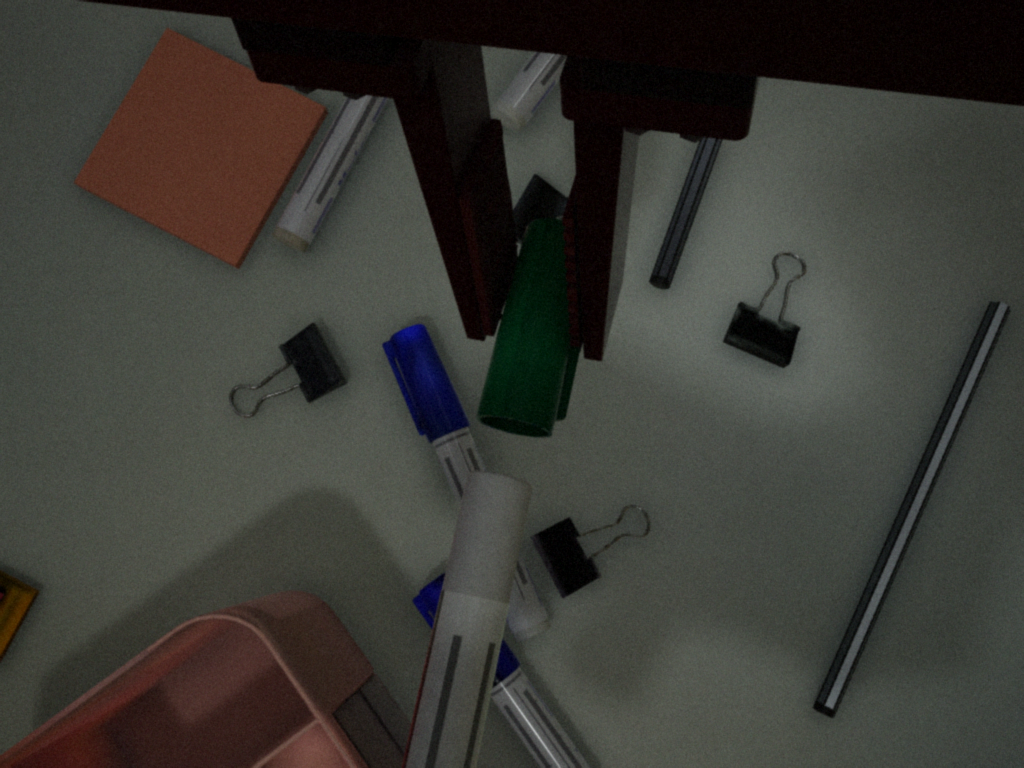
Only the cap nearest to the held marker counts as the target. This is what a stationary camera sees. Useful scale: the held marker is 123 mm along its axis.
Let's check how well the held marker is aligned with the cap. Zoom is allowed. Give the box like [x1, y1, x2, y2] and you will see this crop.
[290, 340, 670, 720]
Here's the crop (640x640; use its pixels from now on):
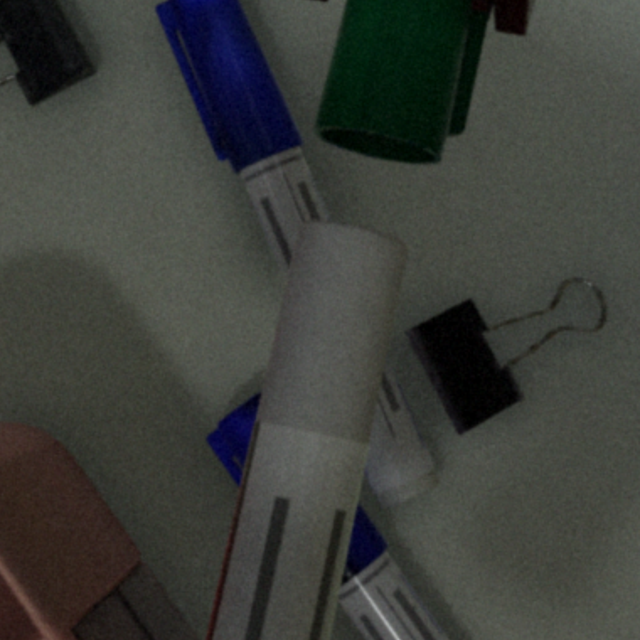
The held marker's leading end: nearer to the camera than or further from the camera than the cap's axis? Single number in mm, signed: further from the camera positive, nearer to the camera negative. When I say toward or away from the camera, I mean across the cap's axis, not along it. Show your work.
Leading end at (354, 232), cap at (377, 146)
Gap along the axis ≈ 11.2 mm
Pushed straight in, it lands at (375, 142)
Its miss has a component of 3.2 px nearer to the camera
Scale that way ≈ 1.61 px/mm
Offset = 3.2 / 1.61 = 2.0 mm
Answer: -2.0
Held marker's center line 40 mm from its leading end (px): (281, 574)
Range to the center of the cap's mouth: 20.8 cm
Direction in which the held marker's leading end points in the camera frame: [0.21, -0.95, 0.24]
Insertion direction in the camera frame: [0.22, -0.95, 0.23]
